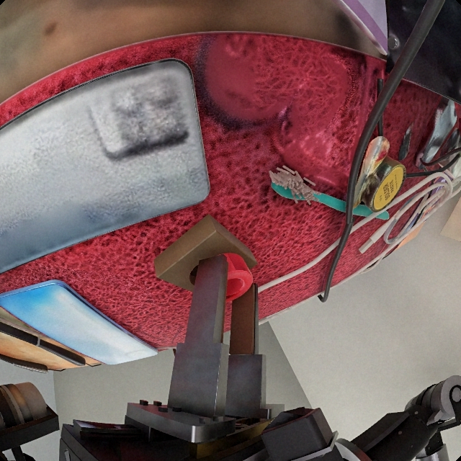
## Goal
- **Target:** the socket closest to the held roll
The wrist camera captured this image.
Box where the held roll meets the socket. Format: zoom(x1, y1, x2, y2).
zoom(160, 230, 270, 340)
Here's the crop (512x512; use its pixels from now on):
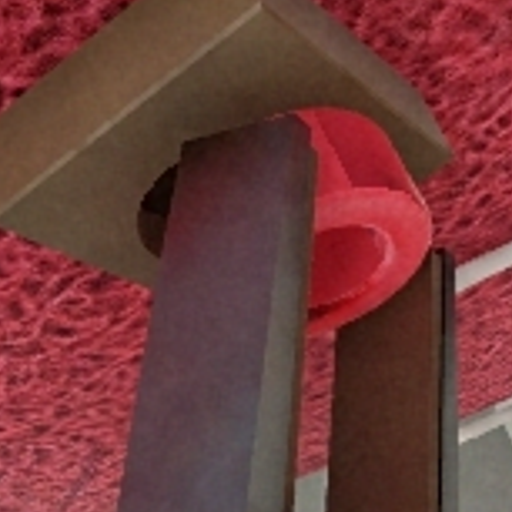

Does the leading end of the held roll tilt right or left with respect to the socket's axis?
Left

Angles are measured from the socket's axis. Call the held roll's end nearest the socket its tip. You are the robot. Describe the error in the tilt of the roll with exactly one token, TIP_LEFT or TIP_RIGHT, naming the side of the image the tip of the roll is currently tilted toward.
TIP_LEFT

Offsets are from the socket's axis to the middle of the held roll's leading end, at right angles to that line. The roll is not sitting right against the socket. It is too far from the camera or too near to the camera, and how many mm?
Too near to the camera, by 2 mm.

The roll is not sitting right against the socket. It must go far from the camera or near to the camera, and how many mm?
Far from the camera, by 2 mm.

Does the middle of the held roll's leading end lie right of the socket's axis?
Yes

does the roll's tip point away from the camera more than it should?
yes

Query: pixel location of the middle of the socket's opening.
(246, 203)

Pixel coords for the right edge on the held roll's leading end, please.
(388, 142)

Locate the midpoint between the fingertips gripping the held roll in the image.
(330, 211)

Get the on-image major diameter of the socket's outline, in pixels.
224

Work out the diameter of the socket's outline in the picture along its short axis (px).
124

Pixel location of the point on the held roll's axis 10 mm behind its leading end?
(311, 241)

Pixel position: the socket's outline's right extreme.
(350, 161)

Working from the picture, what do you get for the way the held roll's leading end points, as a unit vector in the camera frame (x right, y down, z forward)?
[-0.36, -0.61, 0.71]

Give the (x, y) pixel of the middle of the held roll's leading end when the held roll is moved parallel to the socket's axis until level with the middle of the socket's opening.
(282, 178)
